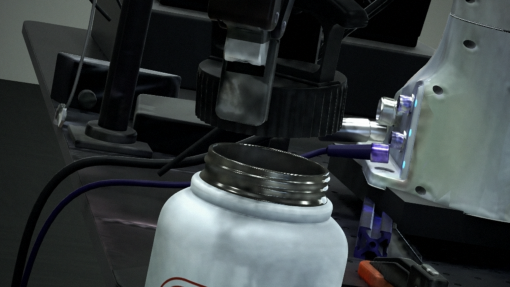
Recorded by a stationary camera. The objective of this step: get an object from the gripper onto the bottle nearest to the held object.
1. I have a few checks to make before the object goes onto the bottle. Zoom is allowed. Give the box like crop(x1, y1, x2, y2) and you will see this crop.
crop(120, 0, 390, 270)
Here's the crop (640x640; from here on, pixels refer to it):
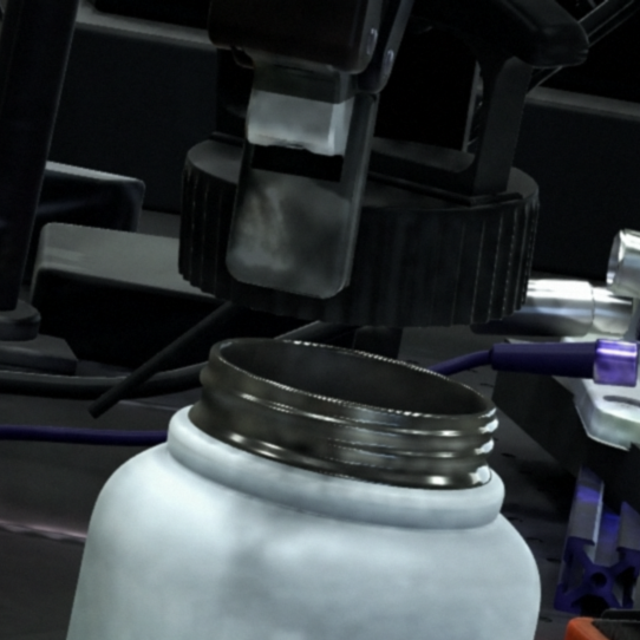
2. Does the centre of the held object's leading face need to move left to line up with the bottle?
No
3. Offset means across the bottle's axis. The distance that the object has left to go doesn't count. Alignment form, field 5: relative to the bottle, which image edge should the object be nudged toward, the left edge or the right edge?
Right edge
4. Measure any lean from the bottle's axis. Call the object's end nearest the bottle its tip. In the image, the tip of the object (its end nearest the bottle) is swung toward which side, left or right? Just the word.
right
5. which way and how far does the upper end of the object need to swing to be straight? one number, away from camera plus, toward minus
+4°
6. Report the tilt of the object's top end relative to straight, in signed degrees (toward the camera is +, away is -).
+4°
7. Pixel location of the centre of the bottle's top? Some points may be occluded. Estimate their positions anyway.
(354, 375)
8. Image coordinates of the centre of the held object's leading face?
(352, 284)
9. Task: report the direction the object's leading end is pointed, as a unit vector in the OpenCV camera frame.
[-0.09, 0.97, 0.24]
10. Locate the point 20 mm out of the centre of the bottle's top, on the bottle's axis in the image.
(375, 277)
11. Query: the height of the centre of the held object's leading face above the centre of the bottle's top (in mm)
18
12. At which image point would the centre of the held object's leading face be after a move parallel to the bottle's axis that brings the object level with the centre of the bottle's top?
(333, 372)
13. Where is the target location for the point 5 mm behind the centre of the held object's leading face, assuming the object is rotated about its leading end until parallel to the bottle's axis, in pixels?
(357, 260)
